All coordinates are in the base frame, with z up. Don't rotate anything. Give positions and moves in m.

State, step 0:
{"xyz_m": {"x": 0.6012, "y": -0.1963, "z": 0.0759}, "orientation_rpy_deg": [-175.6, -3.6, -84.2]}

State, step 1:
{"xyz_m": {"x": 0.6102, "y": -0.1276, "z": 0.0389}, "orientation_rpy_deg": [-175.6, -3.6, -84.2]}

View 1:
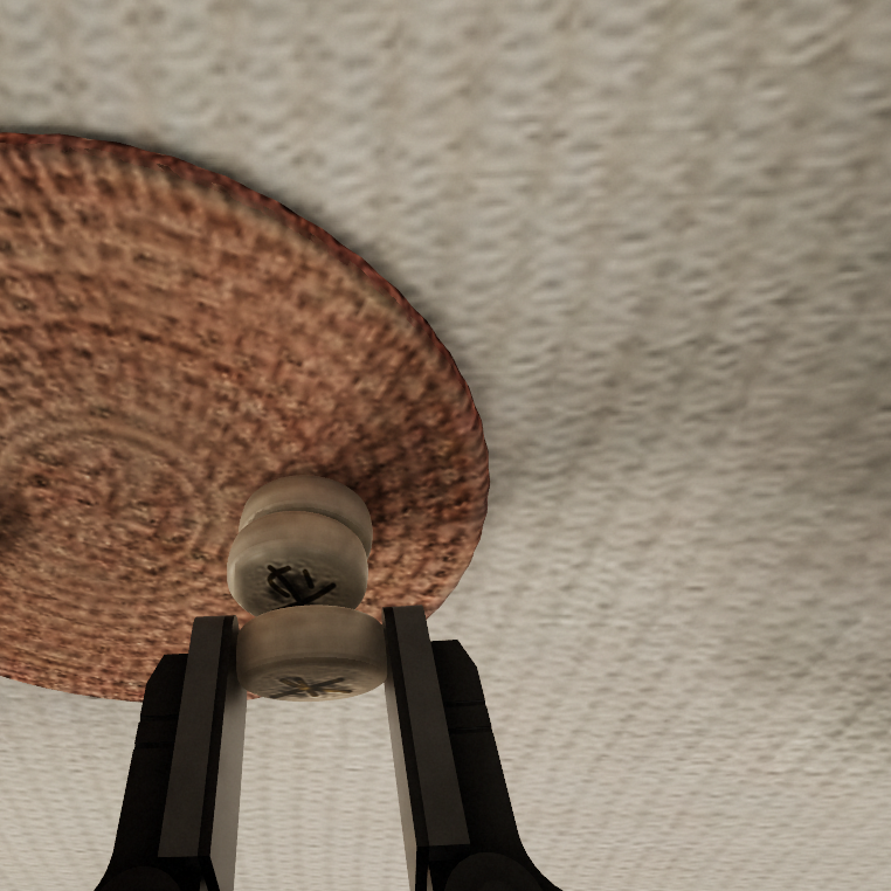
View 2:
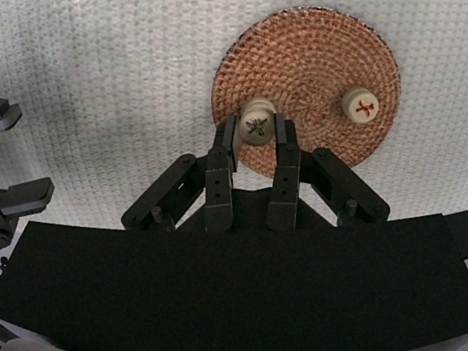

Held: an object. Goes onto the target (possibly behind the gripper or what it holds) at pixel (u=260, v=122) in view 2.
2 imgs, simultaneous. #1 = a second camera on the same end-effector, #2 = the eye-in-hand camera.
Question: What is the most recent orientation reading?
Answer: [-175.6, -3.6, -84.2]
